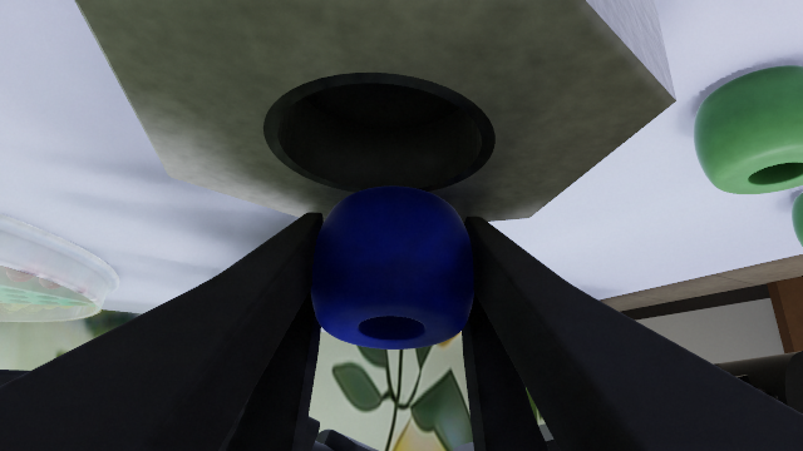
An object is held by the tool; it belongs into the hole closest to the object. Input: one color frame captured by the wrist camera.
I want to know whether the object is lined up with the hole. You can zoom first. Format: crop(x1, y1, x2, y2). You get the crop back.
crop(150, 51, 550, 451)
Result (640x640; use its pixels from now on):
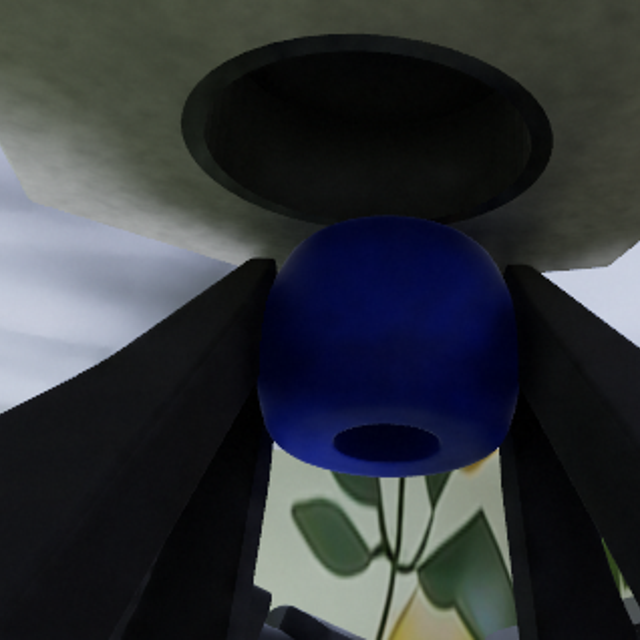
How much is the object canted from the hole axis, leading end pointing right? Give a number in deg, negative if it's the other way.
-0.3
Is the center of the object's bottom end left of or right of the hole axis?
right
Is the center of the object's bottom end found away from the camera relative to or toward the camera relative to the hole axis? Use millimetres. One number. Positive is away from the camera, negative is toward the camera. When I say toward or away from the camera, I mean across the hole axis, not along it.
20.7
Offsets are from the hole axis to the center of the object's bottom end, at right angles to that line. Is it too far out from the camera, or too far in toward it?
Too far out from the camera, 20.7 mm.
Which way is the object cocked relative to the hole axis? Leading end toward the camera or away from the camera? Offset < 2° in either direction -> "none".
away
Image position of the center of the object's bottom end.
[391, 271]
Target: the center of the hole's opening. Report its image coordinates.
[368, 153]
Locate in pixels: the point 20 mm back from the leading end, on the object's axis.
[386, 434]
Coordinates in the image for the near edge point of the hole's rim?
[368, 51]
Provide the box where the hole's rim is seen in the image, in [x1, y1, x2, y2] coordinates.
[203, 50, 530, 222]
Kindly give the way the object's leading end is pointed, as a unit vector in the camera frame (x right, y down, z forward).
[0.01, -0.84, 0.54]
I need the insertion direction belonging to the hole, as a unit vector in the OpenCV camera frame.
[0.03, -0.93, 0.36]
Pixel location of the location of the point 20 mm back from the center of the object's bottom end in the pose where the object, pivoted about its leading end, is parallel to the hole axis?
[384, 444]
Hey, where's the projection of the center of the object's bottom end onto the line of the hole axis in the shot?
[366, 187]
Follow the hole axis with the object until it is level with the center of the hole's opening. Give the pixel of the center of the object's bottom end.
[392, 244]
